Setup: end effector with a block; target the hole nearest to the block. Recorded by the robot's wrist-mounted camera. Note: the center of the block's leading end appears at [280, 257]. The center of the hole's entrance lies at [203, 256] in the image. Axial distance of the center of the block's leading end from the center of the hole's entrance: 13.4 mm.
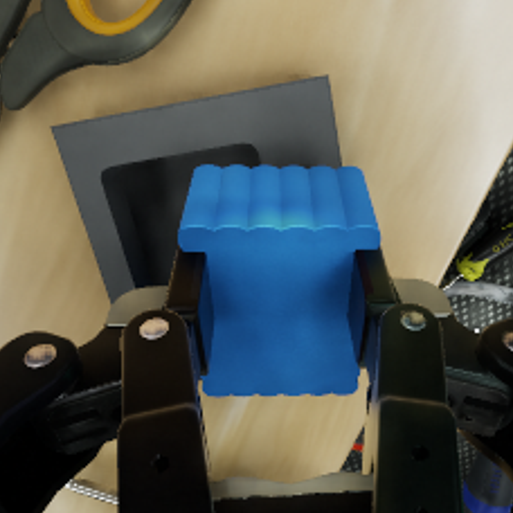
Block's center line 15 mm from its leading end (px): [281, 290]
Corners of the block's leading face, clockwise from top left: [191, 163], [367, 163], [346, 326], [212, 330]
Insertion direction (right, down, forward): [-0.05, -0.35, 0.94]
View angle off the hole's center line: 20°
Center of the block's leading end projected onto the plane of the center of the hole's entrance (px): [280, 244]
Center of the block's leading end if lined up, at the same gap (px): [197, 270]
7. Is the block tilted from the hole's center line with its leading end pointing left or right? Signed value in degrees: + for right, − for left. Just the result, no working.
-8
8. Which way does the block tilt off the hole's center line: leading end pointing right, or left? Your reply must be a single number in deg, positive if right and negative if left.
-8
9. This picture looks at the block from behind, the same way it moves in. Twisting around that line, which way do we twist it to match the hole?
Counterclockwise.
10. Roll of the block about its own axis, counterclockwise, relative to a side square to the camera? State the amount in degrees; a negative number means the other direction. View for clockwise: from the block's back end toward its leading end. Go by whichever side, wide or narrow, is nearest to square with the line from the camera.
-2
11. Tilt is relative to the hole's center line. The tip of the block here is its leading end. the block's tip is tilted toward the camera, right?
yes
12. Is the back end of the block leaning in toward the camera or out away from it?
away
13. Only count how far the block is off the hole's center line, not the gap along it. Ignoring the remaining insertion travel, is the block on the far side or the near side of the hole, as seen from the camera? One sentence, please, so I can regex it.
It is on the near side.
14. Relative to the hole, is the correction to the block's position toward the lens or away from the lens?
Away from the lens
